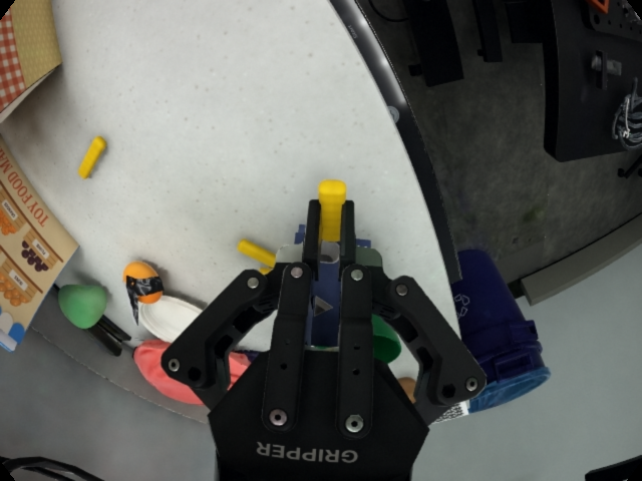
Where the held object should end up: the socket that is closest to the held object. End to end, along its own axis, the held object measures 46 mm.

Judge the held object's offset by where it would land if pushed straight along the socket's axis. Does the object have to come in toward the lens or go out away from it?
in
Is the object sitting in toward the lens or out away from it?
out
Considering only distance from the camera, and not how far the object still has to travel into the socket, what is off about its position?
It is too far from the camera
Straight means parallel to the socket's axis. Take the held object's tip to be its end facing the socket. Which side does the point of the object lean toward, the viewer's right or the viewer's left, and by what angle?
The viewer's right, 10°
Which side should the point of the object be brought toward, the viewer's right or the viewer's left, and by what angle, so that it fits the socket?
The viewer's left, 10°
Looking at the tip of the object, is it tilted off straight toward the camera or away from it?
Toward
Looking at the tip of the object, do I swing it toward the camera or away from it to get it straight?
Away
